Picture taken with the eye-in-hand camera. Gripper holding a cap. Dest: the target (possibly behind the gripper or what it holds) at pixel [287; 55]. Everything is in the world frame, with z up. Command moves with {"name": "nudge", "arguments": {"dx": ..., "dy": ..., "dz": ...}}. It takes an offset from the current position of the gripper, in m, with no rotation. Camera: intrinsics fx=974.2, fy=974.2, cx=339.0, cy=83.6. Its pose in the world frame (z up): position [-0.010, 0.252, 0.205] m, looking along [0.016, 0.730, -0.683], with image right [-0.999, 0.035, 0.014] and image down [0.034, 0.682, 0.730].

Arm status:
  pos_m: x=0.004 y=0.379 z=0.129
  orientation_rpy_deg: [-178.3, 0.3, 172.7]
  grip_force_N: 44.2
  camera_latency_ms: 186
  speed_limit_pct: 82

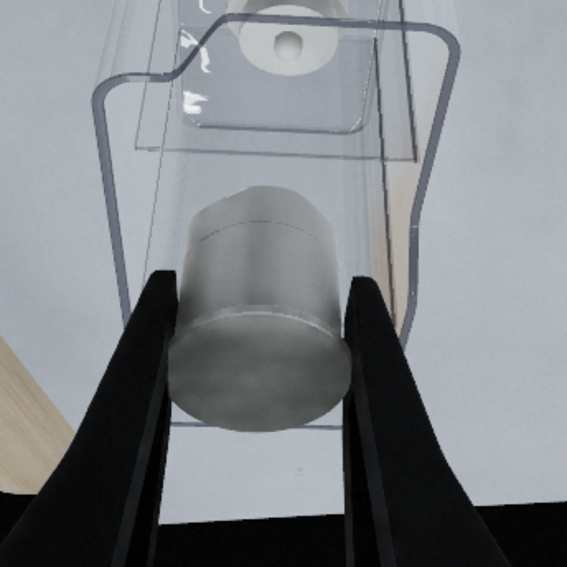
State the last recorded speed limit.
82%

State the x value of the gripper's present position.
0.004

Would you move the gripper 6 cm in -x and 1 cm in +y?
{"name": "nudge", "arguments": {"dx": -0.060, "dy": 0.010, "dz": 0.000}}
